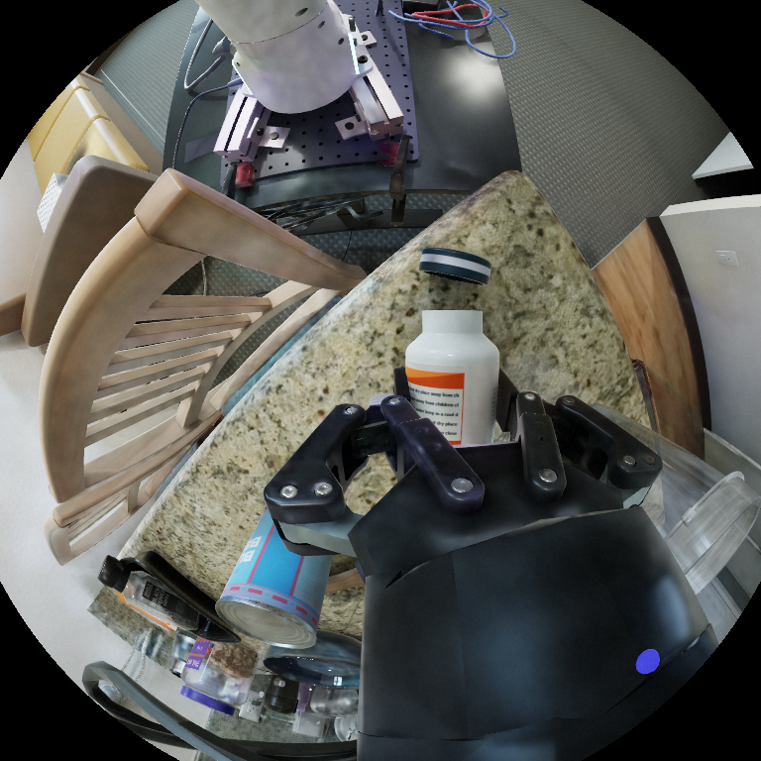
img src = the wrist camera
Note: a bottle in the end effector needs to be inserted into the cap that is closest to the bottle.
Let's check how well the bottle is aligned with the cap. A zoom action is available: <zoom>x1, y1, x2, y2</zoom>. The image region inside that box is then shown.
<zoom>320, 190, 630, 500</zoom>
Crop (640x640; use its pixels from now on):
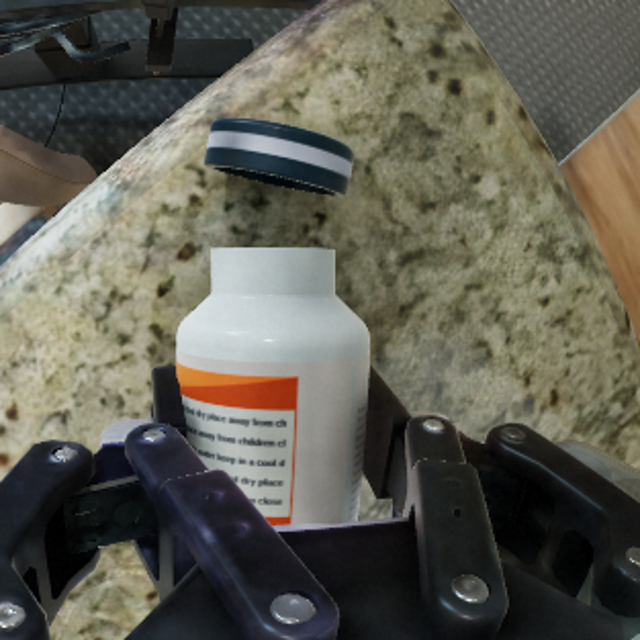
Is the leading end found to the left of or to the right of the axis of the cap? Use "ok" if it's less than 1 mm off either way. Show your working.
Leading end at (273, 248), cap at (275, 180)
Gap along the axis ≈ 18.0 mm
Pushed straight in, it lands at (287, 179)
Its miss has a component of 12.0 px to the right
Scale that way ≈ 3.82 px/mm
Offset = 12.0 / 3.82 = 3.1 mm
Answer: right
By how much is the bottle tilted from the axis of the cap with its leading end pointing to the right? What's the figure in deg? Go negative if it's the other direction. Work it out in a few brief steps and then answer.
Leading end at (273, 248)
50 mm back along its center line: (271, 440)
If it were straight, that would be at (230, 430)
The difference has a component of 41.0 px to the right
At about 3.69 px/mm, that's 41.0 / 3.69 = 11.1 mm
Its rear end leans asin(11.1 / 50) = 13° that way, so its leading end points to the left
Answer: -13
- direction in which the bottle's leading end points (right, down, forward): [-0.03, -0.98, -0.21]
